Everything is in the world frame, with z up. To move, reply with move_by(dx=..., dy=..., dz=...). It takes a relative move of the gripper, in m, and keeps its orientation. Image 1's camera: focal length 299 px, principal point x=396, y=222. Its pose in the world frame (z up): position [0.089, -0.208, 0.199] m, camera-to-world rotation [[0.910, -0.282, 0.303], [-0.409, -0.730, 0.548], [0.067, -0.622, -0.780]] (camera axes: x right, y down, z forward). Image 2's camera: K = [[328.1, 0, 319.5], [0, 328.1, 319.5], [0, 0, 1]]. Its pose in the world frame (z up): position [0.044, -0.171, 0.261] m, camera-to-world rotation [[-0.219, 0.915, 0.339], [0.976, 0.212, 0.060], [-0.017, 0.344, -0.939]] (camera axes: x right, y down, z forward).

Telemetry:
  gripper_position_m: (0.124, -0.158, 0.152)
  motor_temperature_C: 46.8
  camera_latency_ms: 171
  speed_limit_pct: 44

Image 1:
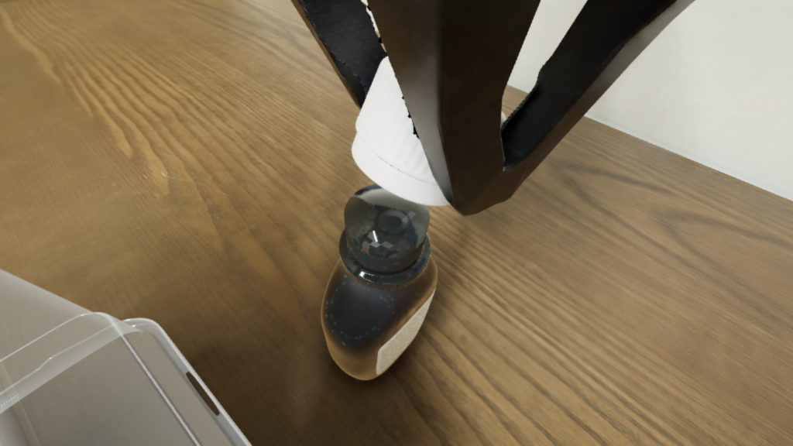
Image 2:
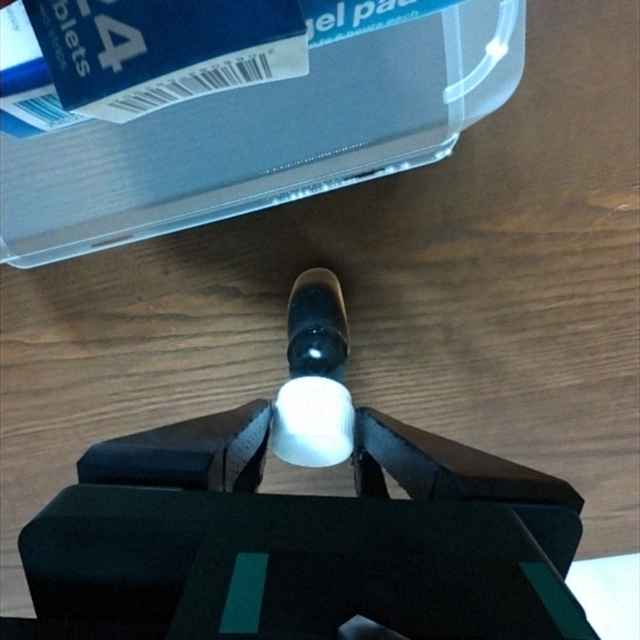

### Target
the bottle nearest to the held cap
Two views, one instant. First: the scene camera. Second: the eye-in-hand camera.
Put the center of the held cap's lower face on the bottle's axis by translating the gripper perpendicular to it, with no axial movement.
move_by(dx=-0.005, dy=-0.001, dz=0.000)

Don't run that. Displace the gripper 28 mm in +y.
move_by(dx=0.000, dy=0.028, dz=0.000)
